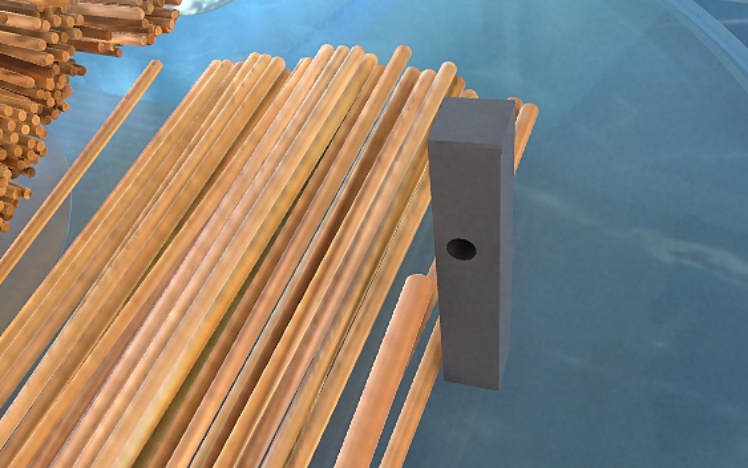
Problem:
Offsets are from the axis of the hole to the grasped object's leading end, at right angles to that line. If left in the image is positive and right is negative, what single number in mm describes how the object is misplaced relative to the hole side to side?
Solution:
+7 mm
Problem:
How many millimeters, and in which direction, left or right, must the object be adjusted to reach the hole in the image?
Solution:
7 mm, right
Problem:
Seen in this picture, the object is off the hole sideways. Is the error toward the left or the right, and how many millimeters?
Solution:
Toward the left, 7 mm
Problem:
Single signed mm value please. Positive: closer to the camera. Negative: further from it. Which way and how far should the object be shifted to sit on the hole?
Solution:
2
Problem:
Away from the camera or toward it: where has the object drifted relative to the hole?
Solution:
Away from it
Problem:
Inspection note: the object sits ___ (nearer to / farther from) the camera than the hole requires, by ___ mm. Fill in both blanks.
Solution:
Farther from, 2 mm
